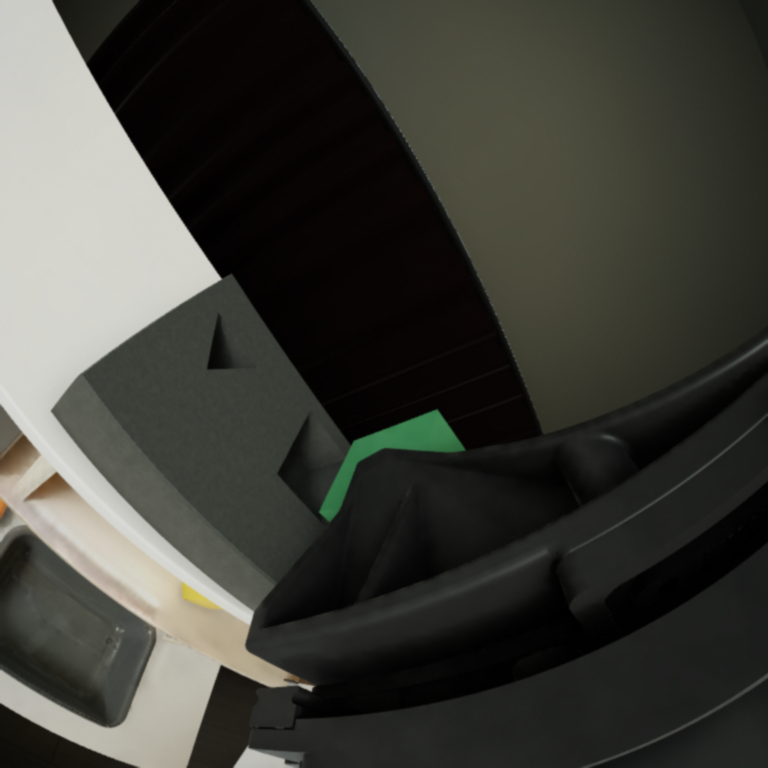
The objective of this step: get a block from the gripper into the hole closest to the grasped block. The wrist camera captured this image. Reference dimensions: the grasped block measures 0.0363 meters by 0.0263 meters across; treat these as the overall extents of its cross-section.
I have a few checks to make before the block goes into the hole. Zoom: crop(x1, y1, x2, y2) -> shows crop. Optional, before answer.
crop(200, 310, 530, 640)
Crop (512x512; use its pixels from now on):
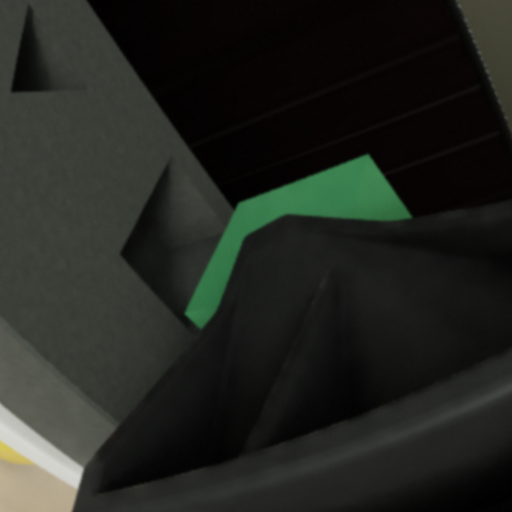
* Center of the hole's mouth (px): (180, 241)
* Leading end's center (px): (246, 289)
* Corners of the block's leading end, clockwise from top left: (238, 202), (296, 269), (256, 379), (184, 313)
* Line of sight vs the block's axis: 50°
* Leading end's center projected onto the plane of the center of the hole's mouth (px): (192, 302)
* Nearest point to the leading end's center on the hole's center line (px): (233, 224)

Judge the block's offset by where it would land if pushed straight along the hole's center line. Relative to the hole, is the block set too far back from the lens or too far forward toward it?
Too far forward toward the lens, 3 mm.

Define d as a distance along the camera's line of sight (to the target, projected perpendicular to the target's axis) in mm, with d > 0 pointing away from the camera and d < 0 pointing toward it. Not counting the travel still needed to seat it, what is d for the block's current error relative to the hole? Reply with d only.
-3

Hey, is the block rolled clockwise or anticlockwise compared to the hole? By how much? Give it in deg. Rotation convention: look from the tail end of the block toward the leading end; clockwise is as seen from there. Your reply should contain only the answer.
1° clockwise

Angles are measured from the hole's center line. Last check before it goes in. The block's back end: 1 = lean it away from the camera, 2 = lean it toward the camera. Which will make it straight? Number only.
1

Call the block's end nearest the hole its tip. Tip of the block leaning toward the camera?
No
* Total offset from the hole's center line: 17 mm
